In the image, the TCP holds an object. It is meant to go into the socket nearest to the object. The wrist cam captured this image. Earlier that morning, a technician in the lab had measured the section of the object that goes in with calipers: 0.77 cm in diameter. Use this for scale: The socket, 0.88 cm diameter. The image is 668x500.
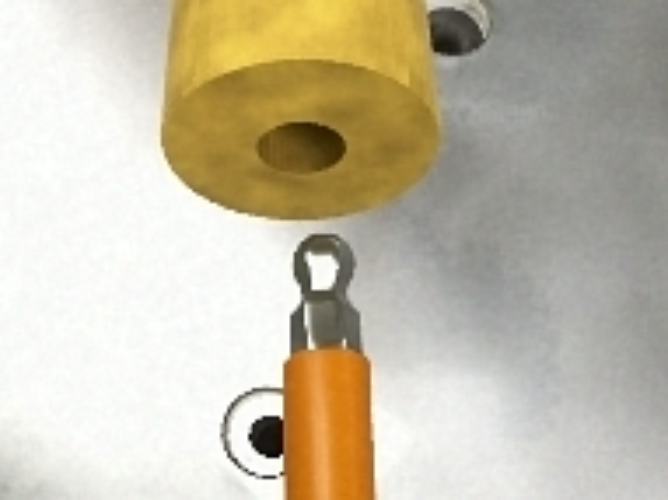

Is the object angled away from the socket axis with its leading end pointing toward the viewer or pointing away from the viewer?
toward
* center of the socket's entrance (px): (301, 148)
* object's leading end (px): (323, 241)
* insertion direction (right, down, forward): [-0.03, -0.80, 0.60]
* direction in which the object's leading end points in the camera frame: [-0.03, -0.85, 0.53]
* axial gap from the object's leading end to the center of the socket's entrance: 10.3 mm
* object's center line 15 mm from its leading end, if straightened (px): (328, 391)
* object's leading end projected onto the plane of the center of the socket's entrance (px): (320, 150)
